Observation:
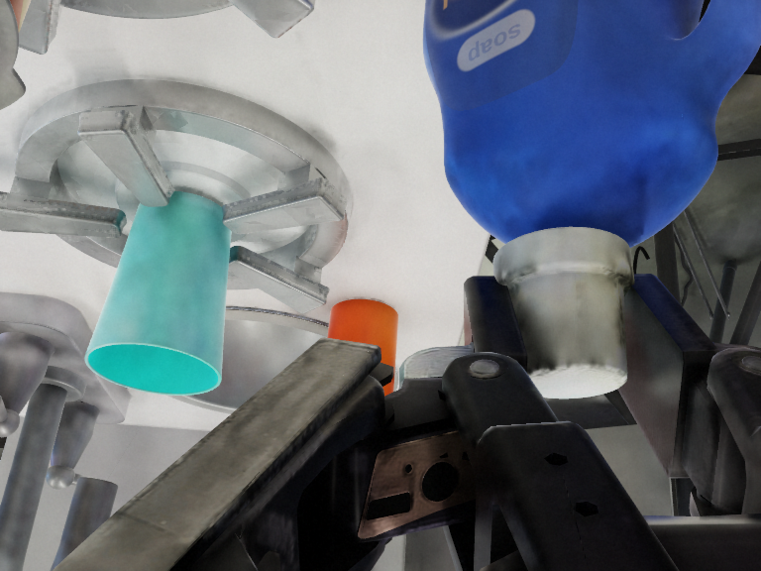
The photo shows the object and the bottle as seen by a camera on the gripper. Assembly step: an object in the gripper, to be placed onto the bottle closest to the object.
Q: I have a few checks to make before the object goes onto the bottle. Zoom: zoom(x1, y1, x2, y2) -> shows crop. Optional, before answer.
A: zoom(420, 150, 670, 400)
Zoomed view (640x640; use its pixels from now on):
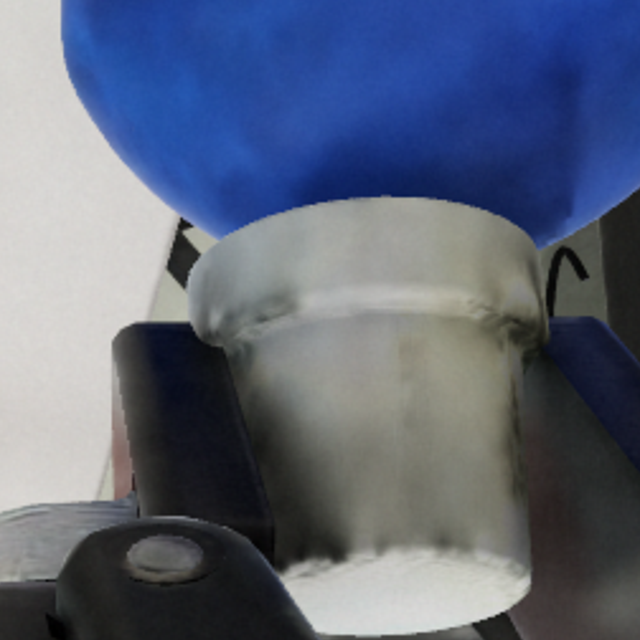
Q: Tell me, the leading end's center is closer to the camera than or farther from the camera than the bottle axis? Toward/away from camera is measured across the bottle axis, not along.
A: Closer
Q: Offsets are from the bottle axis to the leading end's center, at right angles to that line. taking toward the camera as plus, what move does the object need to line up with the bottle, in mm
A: -3.4 mm
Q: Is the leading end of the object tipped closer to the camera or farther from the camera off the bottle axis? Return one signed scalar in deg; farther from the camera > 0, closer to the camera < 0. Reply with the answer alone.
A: -5.1
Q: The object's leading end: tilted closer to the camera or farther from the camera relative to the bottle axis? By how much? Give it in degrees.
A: Closer, 5.1 degrees
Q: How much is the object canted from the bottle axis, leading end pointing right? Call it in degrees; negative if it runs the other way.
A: -2.4
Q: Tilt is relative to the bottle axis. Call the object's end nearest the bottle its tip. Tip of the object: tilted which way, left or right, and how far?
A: 2.4° to the left
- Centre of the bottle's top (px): (436, 239)
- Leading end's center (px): (360, 274)
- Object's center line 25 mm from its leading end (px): (388, 600)
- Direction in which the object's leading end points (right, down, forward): [0.01, -0.91, 0.40]
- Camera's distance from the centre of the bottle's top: 17.2 cm
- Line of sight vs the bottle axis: 58.9 degrees
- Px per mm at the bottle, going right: 13.7
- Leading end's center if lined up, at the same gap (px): (438, 293)
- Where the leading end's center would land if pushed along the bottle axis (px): (358, 219)
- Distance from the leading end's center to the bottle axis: 0.0065 m
